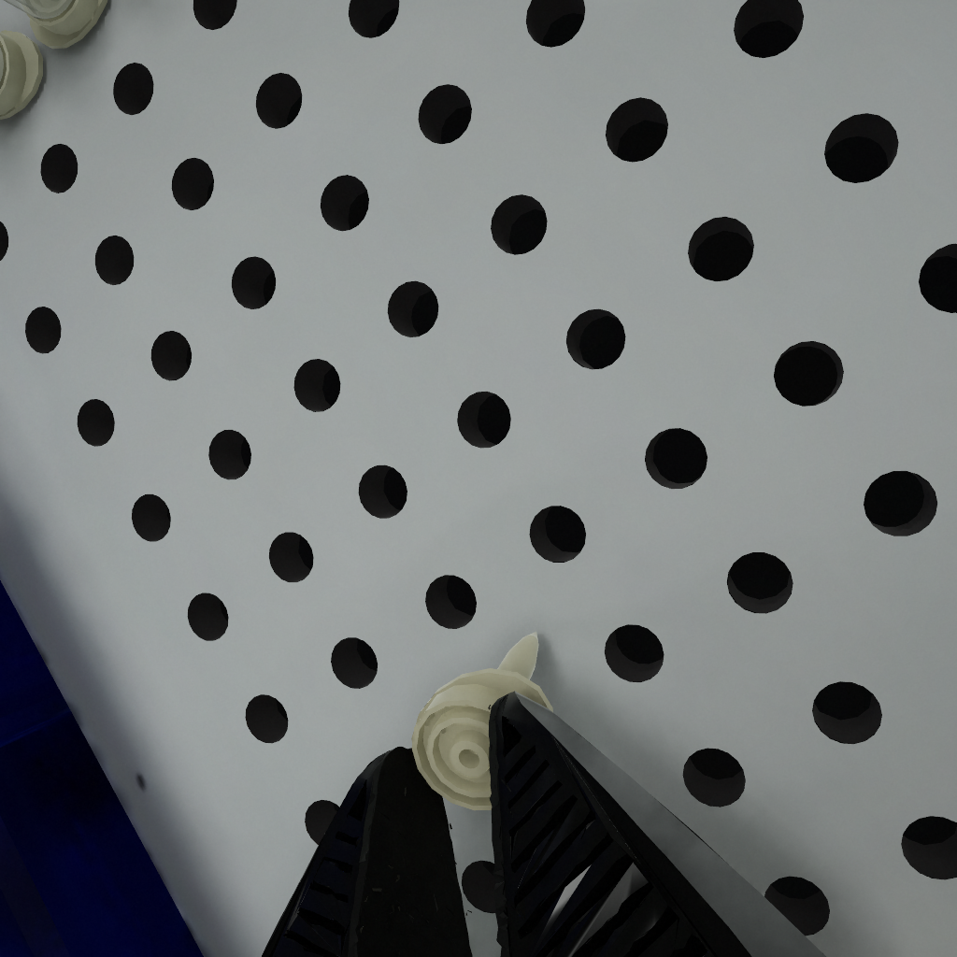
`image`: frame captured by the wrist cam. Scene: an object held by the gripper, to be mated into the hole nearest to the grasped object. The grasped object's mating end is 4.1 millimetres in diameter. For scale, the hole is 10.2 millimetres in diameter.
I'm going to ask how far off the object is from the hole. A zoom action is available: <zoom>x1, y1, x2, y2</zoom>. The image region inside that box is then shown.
<zoom>320, 420, 700, 800</zoom>
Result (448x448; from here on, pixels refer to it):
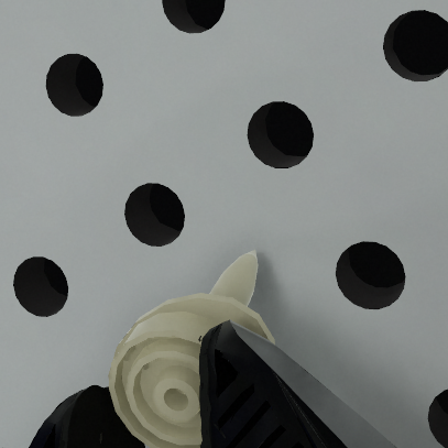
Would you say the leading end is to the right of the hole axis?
No
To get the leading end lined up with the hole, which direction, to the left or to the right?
Right
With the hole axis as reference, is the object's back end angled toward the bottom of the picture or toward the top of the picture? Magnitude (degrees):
Down, 11°
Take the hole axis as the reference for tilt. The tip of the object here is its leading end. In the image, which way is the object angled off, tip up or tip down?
Tip up
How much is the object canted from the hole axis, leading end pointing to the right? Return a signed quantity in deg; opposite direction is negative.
-1
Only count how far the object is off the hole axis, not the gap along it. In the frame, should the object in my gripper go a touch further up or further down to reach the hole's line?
up
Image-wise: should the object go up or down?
Up
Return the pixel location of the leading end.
[255, 249]
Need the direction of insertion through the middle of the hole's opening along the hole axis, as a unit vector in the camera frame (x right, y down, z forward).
[0.33, -0.08, 0.94]
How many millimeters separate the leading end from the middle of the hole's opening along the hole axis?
2.9 mm
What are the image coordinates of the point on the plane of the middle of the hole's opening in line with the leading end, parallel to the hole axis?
[260, 244]
